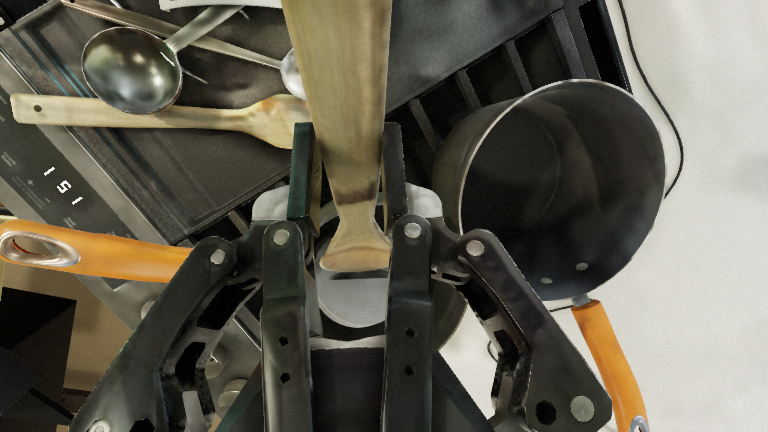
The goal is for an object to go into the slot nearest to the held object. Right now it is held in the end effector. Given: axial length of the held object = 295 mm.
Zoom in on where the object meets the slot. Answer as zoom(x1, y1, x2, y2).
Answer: zoom(270, 120, 530, 380)
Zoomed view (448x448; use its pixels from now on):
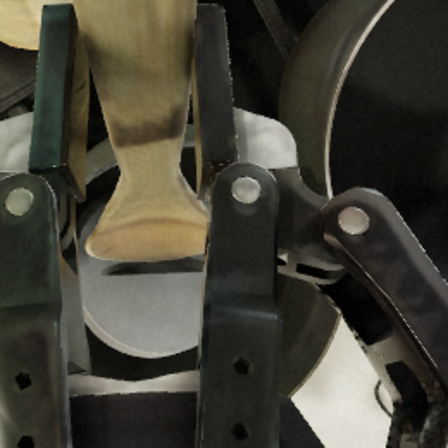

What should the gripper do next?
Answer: Tilt the object's back end 11 degrees right, pivoting on its leading end. Shift the object 4.1 mm right and 1.7 mm toward the bottom of the picture. Then guide it straight in.

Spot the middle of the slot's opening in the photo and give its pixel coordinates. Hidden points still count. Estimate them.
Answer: (160, 265)

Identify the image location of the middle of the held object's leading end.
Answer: (157, 256)

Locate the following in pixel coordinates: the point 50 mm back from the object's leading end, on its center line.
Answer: (155, 231)

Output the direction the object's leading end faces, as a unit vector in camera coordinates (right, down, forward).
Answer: [-0.04, 0.37, 0.93]

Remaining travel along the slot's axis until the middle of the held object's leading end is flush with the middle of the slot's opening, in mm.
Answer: Hard to tell at this size: probably 8 to 43 mm. A closer look would settle it.

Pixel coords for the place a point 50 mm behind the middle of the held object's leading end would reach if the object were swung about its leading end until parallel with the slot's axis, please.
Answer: (176, 233)

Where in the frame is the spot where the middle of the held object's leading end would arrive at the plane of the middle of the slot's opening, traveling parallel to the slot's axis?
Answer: (153, 261)
